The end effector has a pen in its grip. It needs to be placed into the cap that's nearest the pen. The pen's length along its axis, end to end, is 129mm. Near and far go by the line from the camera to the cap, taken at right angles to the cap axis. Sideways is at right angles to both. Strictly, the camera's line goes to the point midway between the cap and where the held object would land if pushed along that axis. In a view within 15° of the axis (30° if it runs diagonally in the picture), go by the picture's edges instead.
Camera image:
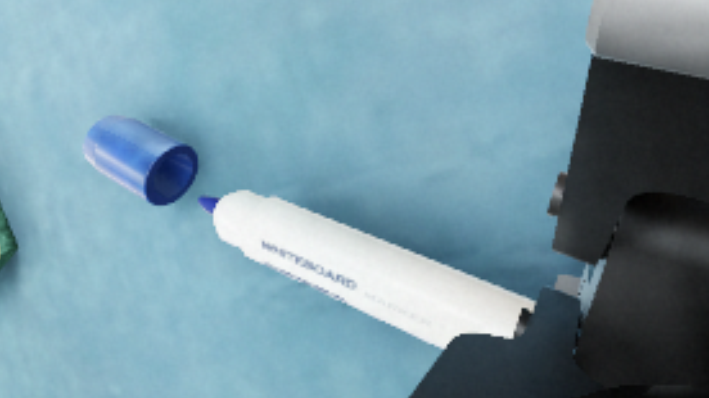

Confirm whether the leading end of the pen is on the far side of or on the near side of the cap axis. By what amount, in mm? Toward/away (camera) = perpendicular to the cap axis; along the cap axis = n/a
Near side, 6.9 mm
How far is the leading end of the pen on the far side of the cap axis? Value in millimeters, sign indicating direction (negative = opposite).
-6.9
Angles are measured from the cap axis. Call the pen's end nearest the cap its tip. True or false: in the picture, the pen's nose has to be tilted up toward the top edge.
True
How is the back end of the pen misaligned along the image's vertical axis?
Tilted up
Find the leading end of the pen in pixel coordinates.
(200, 199)
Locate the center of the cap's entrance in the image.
(173, 176)
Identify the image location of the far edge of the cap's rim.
(186, 183)
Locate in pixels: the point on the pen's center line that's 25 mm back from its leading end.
(278, 233)
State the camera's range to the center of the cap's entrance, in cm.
15.4 cm
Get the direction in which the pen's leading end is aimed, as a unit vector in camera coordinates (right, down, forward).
[-0.88, -0.27, 0.39]
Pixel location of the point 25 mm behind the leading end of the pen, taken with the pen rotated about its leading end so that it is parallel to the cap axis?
(274, 241)
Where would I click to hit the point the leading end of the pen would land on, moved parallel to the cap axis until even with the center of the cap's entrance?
(154, 174)
